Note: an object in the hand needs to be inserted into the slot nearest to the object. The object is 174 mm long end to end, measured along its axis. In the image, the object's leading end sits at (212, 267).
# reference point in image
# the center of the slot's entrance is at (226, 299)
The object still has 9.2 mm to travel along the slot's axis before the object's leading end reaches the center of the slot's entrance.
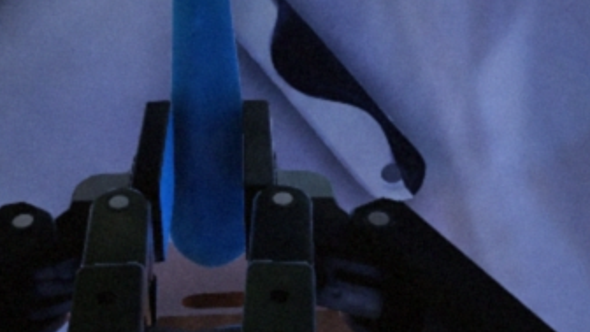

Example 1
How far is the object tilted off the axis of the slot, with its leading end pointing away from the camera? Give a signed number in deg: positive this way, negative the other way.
4
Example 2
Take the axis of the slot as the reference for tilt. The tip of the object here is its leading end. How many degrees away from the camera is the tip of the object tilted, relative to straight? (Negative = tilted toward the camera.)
4°
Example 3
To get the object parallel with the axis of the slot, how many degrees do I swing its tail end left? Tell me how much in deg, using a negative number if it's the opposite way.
1
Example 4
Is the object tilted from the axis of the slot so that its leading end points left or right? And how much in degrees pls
left, 1°
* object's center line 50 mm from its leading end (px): (204, 84)
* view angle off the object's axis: 65°
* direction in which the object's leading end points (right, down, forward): [0.04, 0.97, 0.24]
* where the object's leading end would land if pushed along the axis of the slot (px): (215, 299)
